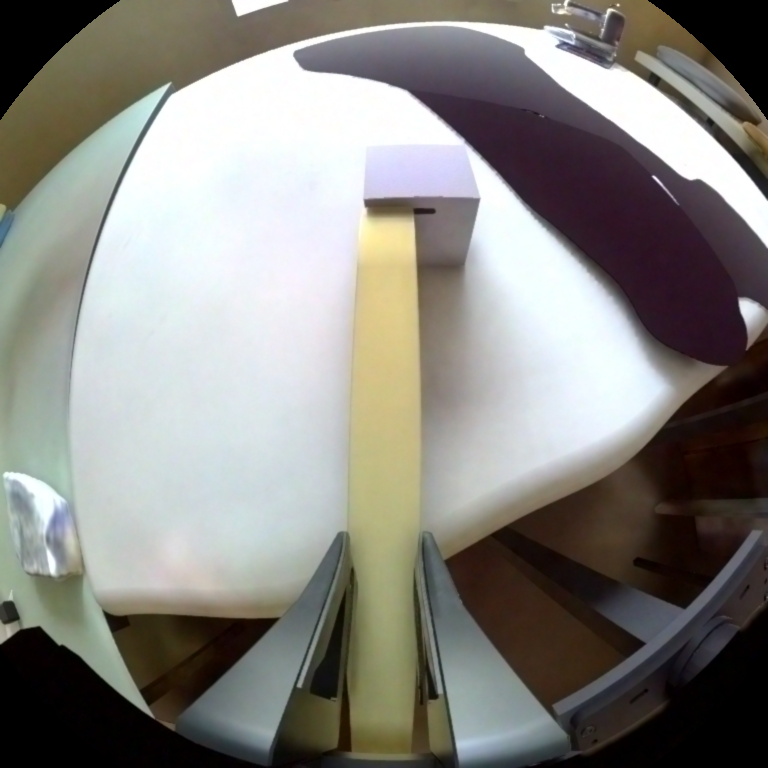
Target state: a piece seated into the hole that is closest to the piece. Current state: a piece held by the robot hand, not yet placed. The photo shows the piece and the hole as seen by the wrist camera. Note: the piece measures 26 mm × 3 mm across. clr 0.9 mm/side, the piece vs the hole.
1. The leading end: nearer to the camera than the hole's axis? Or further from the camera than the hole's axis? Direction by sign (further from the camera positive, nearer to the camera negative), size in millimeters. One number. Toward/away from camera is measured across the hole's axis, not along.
-3.0

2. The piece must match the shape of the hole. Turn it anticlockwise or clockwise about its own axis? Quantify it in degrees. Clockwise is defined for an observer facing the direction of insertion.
1° anticlockwise

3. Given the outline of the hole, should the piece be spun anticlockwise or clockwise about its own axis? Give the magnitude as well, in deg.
1° anticlockwise

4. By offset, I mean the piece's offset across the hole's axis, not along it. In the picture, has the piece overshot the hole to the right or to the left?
It has overshot to the left.

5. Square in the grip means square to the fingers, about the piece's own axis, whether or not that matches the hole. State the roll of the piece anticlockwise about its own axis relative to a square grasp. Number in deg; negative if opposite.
0

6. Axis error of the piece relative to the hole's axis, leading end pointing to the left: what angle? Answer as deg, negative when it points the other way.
-1

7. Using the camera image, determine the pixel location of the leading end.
[387, 208]

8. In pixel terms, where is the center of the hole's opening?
[408, 211]

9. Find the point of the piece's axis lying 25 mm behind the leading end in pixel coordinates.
[386, 245]

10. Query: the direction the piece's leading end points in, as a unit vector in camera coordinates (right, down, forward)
[0.01, -0.96, 0.27]

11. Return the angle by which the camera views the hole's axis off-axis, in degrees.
44

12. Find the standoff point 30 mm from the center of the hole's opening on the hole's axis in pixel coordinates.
[411, 255]

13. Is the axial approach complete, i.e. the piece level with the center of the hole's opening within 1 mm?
Yes

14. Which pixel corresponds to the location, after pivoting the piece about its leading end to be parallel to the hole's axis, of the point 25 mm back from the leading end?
[387, 245]

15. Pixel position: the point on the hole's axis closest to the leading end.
[408, 212]

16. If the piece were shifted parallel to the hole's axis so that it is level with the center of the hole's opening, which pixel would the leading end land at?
[387, 208]
